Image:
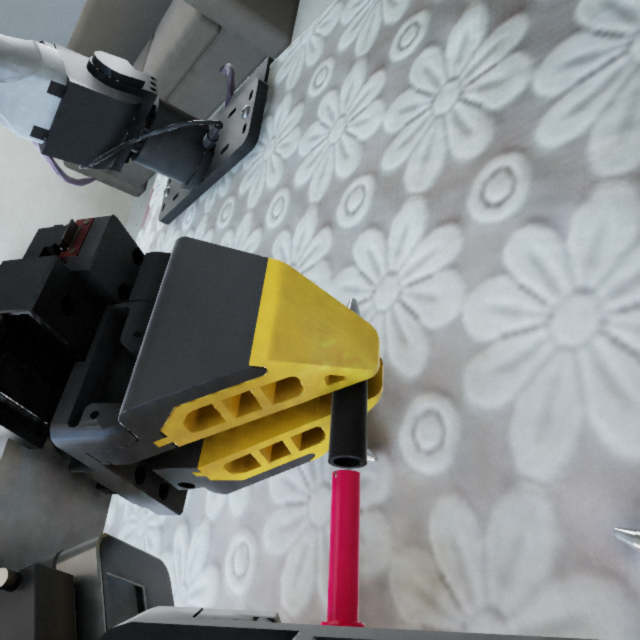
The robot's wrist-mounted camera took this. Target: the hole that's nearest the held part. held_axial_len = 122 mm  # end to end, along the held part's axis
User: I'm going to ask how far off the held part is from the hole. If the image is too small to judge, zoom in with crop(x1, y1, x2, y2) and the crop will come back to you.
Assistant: crop(270, 410, 430, 570)
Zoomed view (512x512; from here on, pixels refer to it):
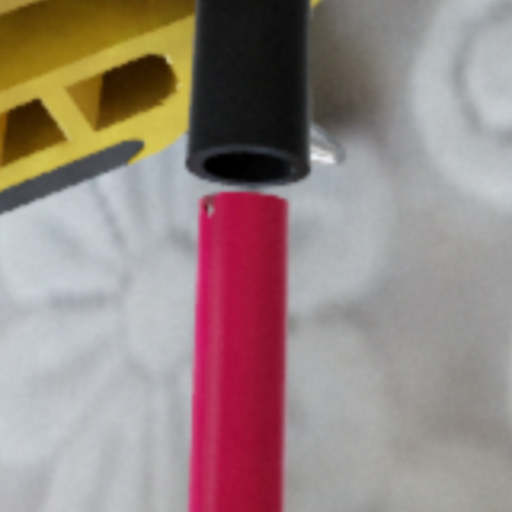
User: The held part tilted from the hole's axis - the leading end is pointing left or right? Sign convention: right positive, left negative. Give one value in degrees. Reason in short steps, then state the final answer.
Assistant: Leading end at (244, 201)
20 mm back along its center line: (238, 461)
If it were straight, that would be at (235, 456)
The difference has a component of 3.2 px right
At about 12.87 px/mm, that's 3.2 / 12.87 = 0.2 mm
Its rear end leans asin(0.2 / 20) = 1° that way, so its leading end points left
Answer: -1
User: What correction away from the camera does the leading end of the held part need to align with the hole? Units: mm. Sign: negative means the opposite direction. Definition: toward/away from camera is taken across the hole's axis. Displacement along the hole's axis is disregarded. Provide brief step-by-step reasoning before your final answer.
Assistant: Leading end at (244, 201), hole at (247, 167)
Gap along the axis ≈ 3.1 mm
Pushed straight in, it lands at (245, 166)
Its miss has a component of 1.3 px closer to the camera
Scale that way ≈ 4.13 px/mm
Offset = 1.3 / 4.13 = 0.3 mm
Answer: 0.3
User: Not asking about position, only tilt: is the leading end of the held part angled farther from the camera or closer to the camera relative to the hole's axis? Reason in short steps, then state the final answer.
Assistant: If it were straight, the held part would be seen about 71° from end-on
It's seen about 79° from end-on
Its rear end leans 79 - 71 = 8° farther from the camera, so its leading end points closer to the camera
Answer: closer
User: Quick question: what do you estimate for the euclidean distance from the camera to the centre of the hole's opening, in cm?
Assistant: 15.1 cm
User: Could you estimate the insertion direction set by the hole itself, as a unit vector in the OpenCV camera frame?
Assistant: [0.06, -0.82, 0.57]
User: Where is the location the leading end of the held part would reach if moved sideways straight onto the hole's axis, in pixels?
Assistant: (246, 202)
